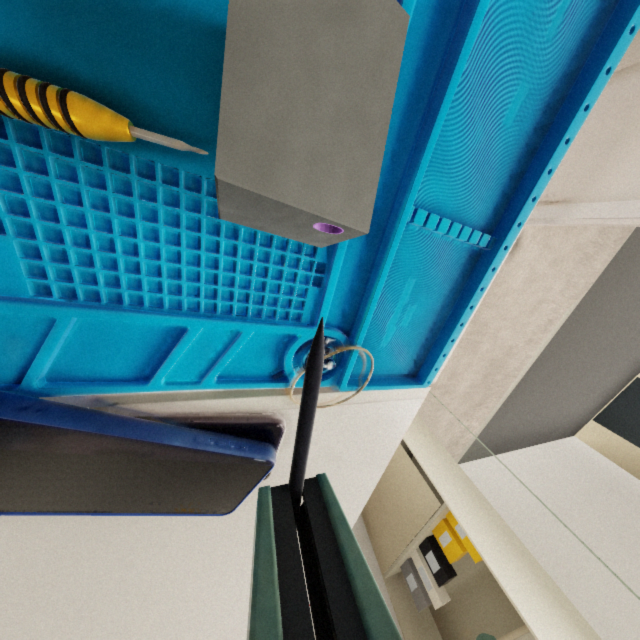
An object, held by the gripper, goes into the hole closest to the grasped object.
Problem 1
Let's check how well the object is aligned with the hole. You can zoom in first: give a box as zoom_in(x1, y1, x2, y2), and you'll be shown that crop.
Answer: zoom_in(210, 170, 480, 440)
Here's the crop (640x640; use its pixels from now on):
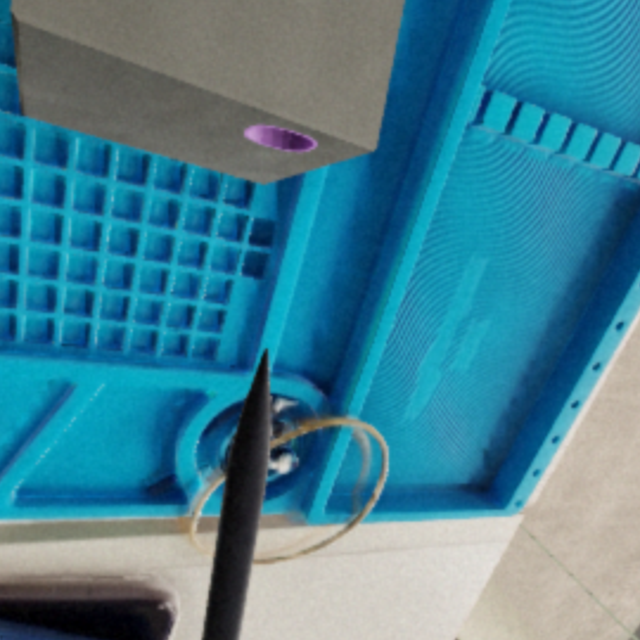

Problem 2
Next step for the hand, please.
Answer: Tilt the object's rear end 4 degrees nearer to the camera, pivoting on its leading end. Move the object 3 mm to the left and 2 mm nearer to the camera. Then slide it straight in.

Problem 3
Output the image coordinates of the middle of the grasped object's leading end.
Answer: (266, 348)

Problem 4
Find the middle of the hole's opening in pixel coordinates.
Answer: (280, 139)

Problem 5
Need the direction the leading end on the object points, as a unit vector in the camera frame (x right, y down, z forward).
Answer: [0.15, -0.97, -0.21]

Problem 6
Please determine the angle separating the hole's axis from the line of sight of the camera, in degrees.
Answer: 73

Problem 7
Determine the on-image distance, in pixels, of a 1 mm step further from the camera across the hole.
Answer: 2.5

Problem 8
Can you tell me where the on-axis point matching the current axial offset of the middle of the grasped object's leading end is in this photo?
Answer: (246, 346)

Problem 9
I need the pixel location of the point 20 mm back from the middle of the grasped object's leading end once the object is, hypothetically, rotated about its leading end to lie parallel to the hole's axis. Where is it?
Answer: (244, 478)

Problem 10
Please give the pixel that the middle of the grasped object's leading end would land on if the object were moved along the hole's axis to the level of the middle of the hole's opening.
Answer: (300, 146)
